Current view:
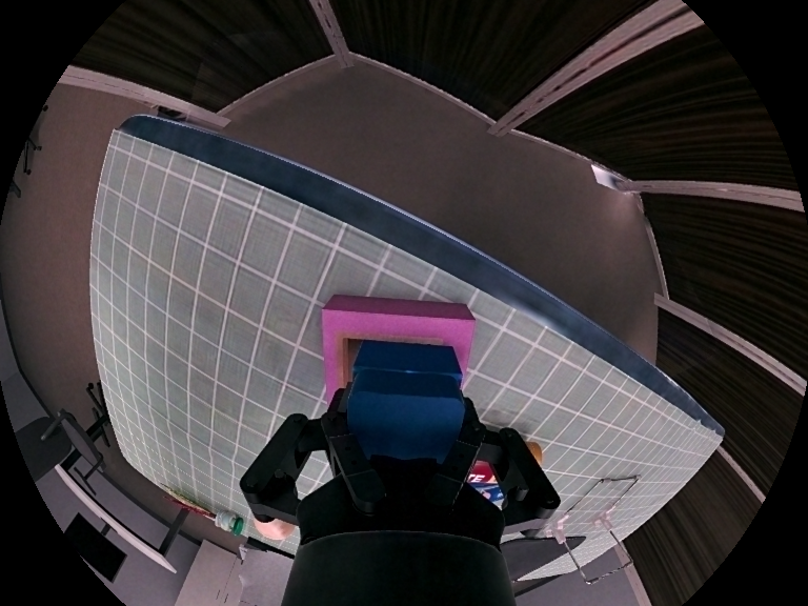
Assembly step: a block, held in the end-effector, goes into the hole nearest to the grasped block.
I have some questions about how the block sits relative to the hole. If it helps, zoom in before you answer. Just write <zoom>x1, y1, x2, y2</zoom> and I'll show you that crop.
<zoom>310, 290, 540, 520</zoom>
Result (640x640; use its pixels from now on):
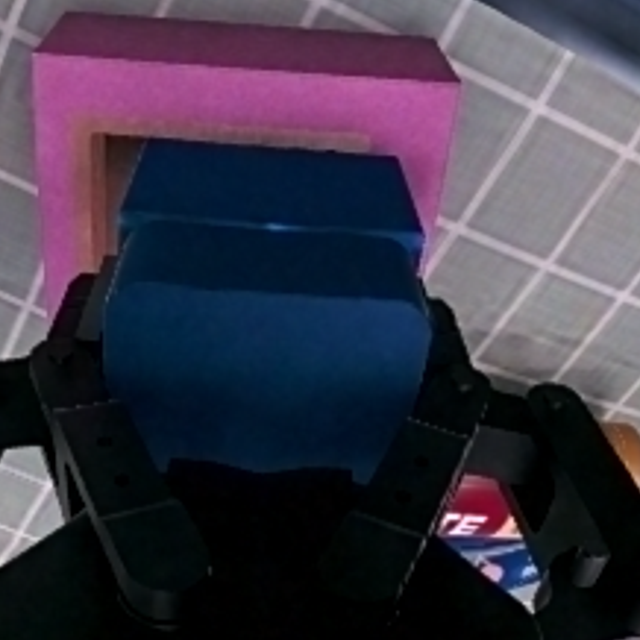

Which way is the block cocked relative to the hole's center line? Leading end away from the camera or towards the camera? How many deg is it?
away, 2.8 deg

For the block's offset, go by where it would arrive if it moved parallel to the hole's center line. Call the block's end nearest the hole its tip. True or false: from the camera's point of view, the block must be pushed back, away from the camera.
True

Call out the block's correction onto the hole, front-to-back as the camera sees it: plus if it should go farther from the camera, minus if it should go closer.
+4.0 mm

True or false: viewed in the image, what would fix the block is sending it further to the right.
False

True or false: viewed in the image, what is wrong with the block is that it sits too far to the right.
True
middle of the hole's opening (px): [212, 250]
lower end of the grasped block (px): [262, 255]
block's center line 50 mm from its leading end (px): [259, 380]
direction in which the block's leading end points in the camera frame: [0.01, -0.27, 0.96]
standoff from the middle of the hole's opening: 6.9 mm
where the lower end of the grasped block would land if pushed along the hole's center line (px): [262, 240]
